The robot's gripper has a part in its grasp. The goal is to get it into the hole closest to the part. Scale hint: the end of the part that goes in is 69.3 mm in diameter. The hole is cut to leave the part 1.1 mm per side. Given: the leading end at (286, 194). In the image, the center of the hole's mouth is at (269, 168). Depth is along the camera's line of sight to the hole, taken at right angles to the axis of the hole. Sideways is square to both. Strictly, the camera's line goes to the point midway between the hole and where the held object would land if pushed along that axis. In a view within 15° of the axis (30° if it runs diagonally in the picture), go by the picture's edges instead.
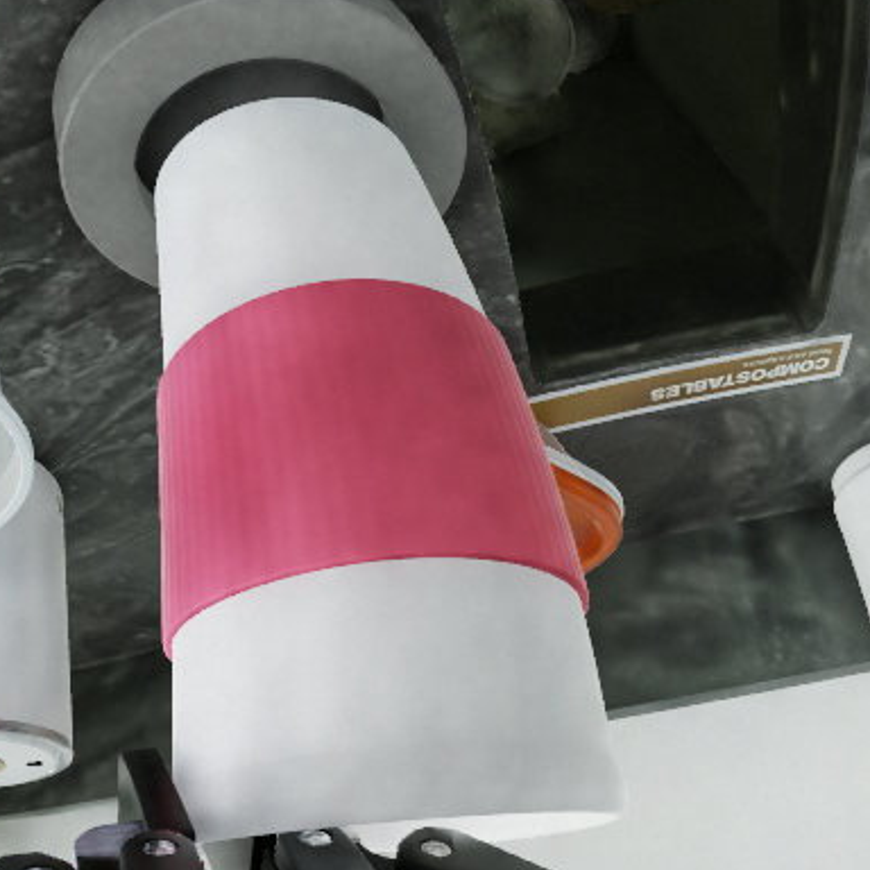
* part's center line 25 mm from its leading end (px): (305, 263)
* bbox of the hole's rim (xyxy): [134, 58, 399, 261]
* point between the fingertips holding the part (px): (178, 792)
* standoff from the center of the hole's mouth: 13 mm
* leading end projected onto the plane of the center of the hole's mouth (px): (275, 165)
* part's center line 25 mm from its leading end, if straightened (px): (308, 256)
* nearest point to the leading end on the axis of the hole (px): (279, 196)

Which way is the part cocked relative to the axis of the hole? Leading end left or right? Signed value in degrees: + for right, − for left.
2.7

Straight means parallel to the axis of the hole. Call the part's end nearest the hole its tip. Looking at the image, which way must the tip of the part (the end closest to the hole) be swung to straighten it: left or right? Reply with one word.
left

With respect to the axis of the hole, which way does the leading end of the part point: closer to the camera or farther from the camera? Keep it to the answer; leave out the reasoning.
closer
